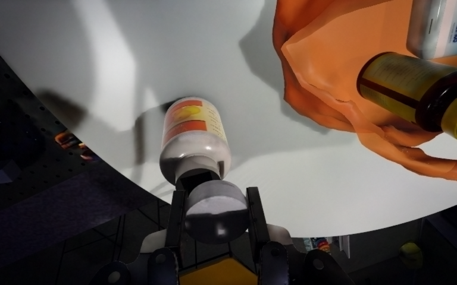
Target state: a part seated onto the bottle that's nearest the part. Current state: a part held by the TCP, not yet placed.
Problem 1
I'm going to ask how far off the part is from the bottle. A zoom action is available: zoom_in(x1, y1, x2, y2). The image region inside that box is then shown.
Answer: zoom_in(150, 130, 270, 250)
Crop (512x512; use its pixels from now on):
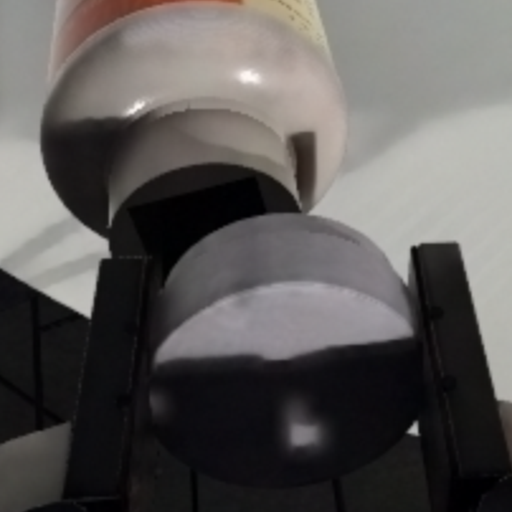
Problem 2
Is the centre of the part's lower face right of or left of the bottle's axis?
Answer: right
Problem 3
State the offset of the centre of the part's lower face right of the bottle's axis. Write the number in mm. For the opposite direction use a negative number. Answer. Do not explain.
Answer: 10.0
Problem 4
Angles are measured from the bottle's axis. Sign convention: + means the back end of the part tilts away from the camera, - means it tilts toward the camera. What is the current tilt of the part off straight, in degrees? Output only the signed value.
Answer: -7
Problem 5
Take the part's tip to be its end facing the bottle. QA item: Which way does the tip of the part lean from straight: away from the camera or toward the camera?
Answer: The tip leans 7° away from the camera.
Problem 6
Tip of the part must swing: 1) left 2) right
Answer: 1
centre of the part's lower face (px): (281, 308)
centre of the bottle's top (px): (207, 236)
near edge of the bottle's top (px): (196, 163)
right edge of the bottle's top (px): (304, 222)
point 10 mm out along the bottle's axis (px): (212, 282)
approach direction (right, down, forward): [-0.17, -0.57, 0.81]
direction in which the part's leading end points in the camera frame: [-0.10, -0.48, 0.87]
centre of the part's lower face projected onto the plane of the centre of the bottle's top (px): (268, 227)
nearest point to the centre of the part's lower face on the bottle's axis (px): (215, 319)
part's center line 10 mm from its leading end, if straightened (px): (290, 363)
